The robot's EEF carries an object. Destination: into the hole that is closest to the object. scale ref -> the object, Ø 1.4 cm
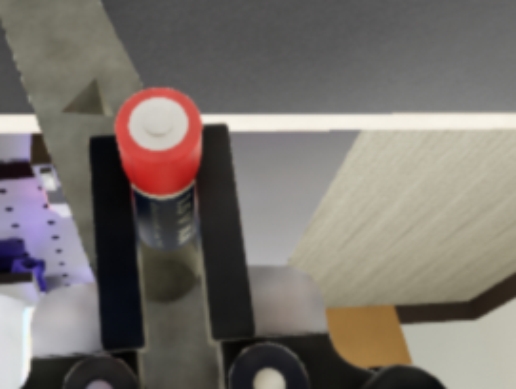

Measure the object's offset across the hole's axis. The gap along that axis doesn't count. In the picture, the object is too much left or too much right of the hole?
Too much right
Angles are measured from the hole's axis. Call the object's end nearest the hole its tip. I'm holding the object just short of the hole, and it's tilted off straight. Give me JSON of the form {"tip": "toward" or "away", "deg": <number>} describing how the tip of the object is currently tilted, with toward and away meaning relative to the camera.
{"tip": "away", "deg": 6}
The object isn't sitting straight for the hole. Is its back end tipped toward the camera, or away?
Toward
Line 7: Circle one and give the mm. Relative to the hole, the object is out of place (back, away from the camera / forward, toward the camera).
Back, away from the camera, 5.2 mm
